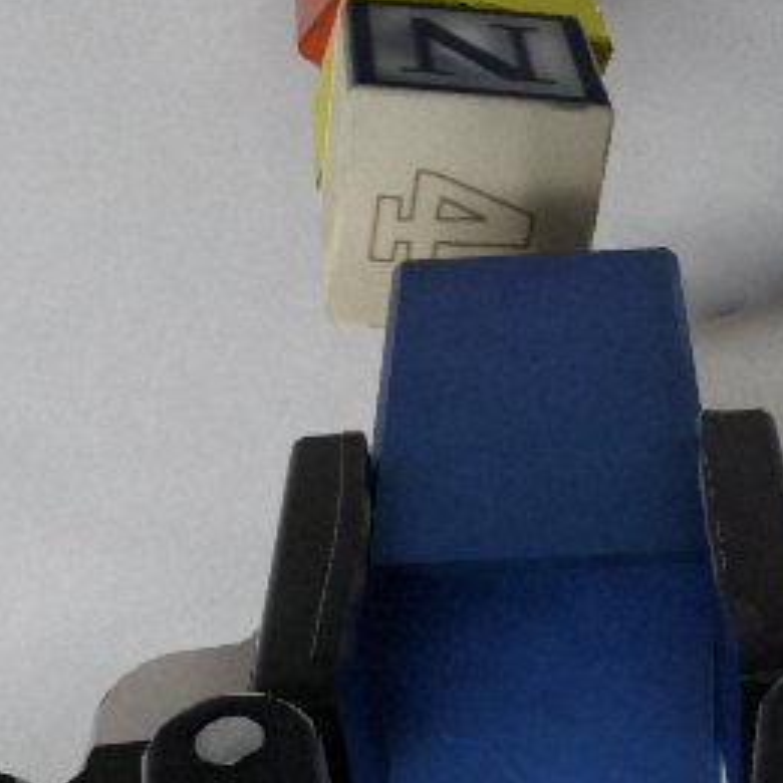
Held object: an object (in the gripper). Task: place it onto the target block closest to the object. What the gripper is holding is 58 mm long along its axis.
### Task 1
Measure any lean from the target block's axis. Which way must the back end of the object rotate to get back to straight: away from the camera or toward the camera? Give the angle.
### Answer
Away from the camera, 3°

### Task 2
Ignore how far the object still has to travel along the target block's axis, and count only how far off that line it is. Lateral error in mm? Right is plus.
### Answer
4.3 mm

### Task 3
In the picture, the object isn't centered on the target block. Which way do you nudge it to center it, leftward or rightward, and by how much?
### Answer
Leftward, 4.3 mm

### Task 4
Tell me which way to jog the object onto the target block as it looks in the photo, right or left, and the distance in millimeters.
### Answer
Left, 4.3 millimeters

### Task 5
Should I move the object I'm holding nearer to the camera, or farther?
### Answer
I should move it nearer.

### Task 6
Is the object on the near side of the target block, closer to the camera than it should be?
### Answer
No

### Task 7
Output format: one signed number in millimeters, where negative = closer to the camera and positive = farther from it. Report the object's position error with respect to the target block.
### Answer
8.6

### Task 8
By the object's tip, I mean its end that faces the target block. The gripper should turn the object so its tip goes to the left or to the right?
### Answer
So the tip goes to the left.

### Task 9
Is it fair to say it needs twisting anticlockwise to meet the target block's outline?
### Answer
No

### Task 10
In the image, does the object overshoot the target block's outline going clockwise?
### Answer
No.
